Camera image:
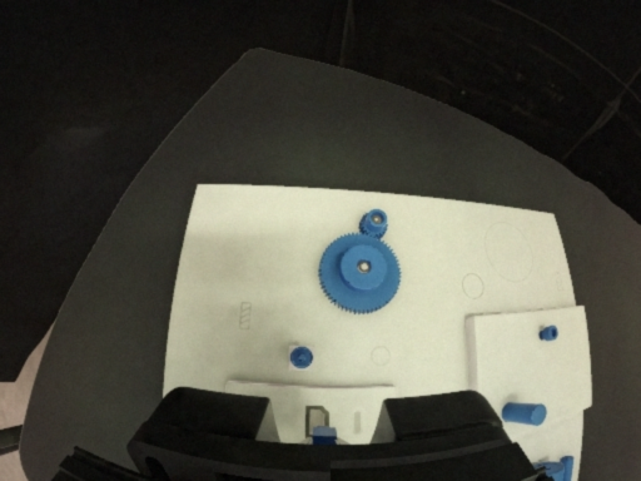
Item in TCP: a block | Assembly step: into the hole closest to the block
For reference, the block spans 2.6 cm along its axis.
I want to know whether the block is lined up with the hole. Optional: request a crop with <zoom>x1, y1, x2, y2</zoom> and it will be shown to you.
<zoom>240, 351, 370, 481</zoom>
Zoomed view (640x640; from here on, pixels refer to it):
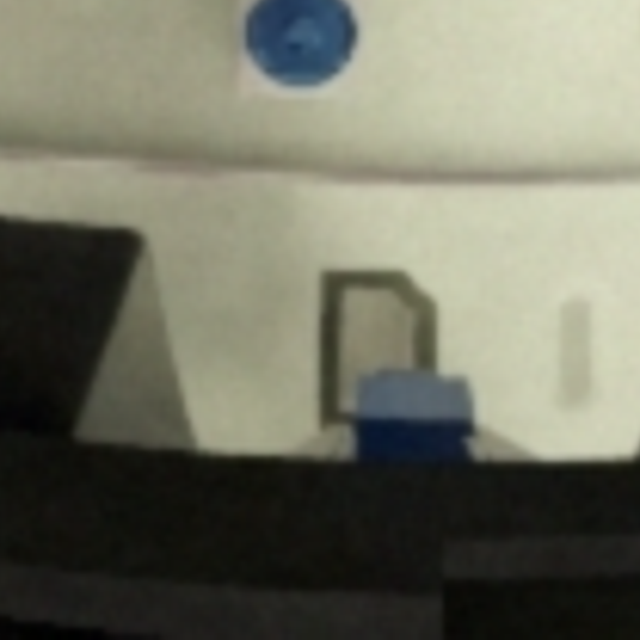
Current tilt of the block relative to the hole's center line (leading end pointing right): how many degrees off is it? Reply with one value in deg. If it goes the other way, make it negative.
5
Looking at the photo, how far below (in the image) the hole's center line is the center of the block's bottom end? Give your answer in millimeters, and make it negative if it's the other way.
5.3
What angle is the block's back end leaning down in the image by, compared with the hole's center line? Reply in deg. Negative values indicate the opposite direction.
4
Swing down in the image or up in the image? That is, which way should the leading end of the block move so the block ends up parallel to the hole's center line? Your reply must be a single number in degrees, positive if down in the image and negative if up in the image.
4
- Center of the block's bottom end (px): [408, 432]
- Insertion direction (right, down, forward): [-0.07, 0.41, 0.91]
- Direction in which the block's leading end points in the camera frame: [0.01, 0.34, 0.94]
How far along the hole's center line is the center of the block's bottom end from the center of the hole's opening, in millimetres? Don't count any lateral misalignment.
Can't tell exactly from nearly end-on: roughly 22 to 44 mm. A side view would help.
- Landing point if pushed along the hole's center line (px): [393, 388]
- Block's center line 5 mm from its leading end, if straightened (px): [412, 443]
